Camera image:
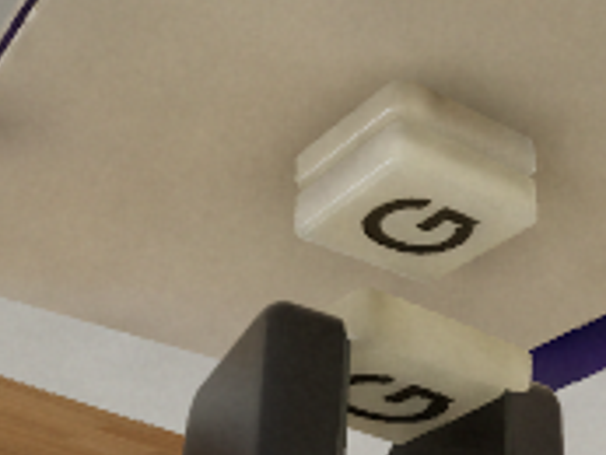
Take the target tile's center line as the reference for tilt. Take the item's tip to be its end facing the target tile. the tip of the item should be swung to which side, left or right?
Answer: left
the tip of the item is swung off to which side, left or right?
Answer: right
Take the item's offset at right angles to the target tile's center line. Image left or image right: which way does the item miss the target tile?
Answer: Image left
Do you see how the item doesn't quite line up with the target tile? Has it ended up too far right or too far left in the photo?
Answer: It's ended up too far left.
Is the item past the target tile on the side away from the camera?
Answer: No
